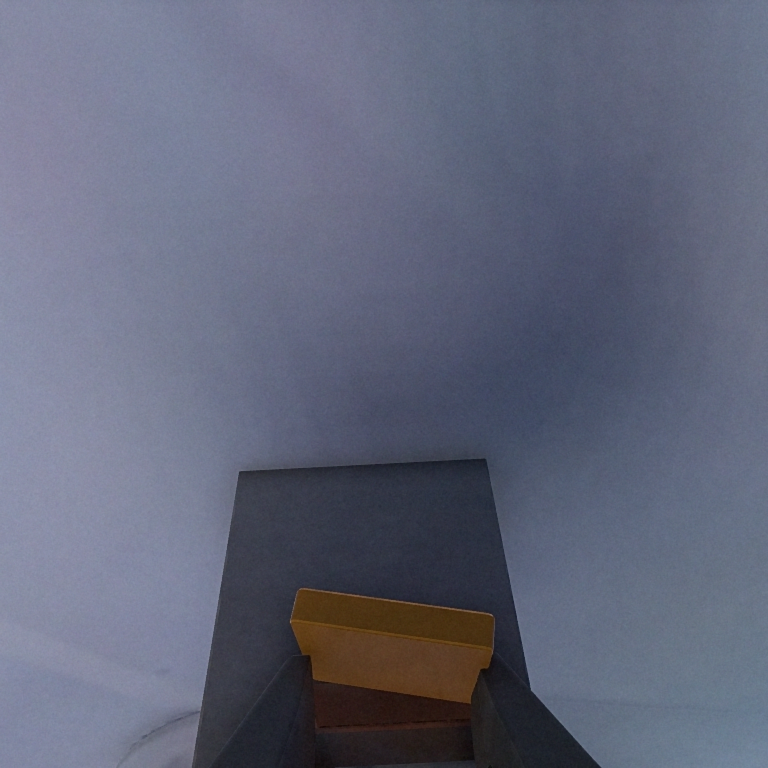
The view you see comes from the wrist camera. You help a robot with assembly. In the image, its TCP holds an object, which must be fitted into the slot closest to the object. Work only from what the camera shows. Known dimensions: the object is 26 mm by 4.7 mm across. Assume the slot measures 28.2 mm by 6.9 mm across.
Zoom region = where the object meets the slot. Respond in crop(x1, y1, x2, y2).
crop(210, 378, 600, 768)
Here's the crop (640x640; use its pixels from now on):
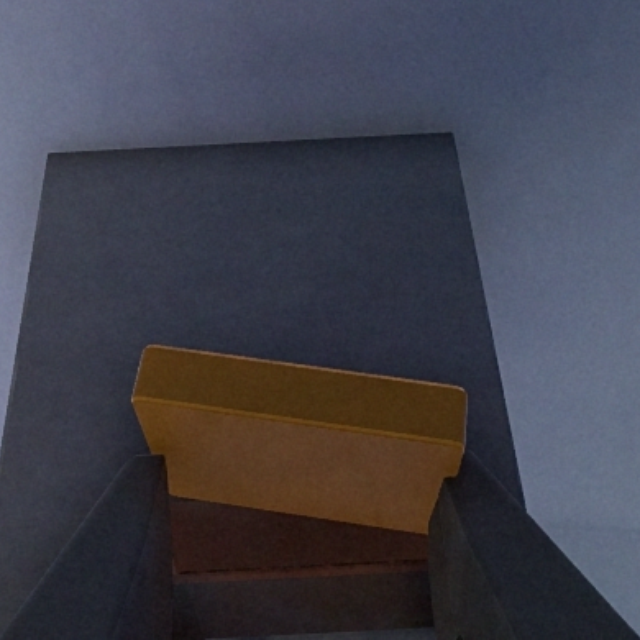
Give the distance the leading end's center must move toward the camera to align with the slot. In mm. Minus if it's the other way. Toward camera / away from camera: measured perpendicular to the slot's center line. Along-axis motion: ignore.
2.4
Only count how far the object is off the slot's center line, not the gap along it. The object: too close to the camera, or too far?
Too far
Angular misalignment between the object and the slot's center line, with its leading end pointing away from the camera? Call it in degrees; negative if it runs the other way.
10.6
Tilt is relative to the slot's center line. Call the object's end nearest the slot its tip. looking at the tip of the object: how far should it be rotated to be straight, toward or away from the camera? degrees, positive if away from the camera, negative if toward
-10.6°
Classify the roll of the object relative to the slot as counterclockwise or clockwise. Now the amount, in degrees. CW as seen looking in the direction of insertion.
clockwise, 11.0 deg
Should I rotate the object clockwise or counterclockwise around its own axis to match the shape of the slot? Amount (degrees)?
counterclockwise, 11.0 deg
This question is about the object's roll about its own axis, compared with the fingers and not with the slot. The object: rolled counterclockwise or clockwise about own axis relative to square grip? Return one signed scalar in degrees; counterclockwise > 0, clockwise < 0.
-10.4
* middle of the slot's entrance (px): (307, 530)
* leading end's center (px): (304, 490)
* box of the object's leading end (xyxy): [166, 445, 443, 537]
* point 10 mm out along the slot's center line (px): (304, 479)
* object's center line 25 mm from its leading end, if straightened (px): (296, 342)
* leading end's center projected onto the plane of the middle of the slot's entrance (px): (305, 506)
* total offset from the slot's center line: 2.4 mm
